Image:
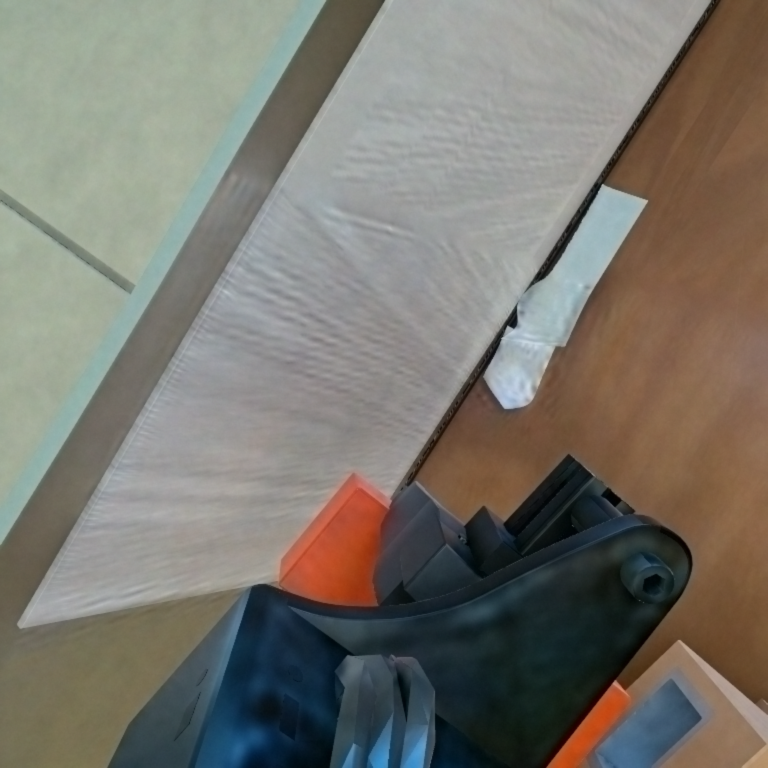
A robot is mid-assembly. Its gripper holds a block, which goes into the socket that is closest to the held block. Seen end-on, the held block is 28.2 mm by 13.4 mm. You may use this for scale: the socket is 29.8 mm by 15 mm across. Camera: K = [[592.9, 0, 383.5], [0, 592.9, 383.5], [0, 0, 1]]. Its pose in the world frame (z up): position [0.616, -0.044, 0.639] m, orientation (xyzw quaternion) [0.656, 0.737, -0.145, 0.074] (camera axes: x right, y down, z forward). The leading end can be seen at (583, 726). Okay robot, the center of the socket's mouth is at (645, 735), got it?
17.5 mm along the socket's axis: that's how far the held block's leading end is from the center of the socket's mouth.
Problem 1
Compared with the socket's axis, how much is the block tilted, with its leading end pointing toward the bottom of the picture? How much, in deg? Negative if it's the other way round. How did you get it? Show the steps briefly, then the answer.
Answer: Leading end at (583, 726)
50 mm back along its center line: (437, 615)
If it were straight, that would be at (439, 611)
The difference has a component of 4.6 px toward the bottom of the picture
At about 4.29 px/mm, that's 4.6 / 4.29 = 1.1 mm
Its tail end leans asin(1.1 / 50) = 1° that way, so its leading end points toward the top of the picture
Answer: -1
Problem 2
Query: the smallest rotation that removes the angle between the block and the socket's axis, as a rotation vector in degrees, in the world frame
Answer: [0, -1, -1]
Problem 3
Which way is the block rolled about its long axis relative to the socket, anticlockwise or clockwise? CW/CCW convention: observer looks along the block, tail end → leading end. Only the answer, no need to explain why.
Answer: Anticlockwise
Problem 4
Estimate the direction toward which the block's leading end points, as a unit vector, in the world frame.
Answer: [0.51, 0.73, -0.46]
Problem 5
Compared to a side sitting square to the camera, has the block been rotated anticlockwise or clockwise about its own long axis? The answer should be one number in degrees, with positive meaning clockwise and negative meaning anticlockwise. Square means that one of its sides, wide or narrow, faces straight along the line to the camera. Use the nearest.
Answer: 15
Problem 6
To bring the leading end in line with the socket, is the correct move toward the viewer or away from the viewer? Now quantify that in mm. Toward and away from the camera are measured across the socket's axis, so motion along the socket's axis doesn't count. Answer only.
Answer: 0.5 mm away
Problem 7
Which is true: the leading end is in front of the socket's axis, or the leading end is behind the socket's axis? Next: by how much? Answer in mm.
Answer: 0.5 mm in front
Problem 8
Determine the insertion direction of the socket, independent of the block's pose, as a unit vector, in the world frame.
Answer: [0.53, 0.72, -0.45]
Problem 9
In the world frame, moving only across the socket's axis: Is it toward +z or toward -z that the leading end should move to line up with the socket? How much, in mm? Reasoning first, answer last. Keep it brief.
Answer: Move toward the bottom of the picture ≈ -7.9 mm, along [0.85, -0.44, 0.29]
Move away from the viewer ≈ 0.5 mm, along [0.01, -0.54, -0.84]
z: -7.9 × 0.29 + 0.5 × -0.84 = -2.7 mm
Answer: 2.7 mm -z
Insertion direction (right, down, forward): [0.75, 0.64, 0.16]
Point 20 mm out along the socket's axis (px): (592, 692)
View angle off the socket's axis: 45°
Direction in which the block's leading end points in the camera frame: [0.76, 0.63, 0.17]
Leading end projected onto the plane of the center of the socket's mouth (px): (630, 763)
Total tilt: 1°
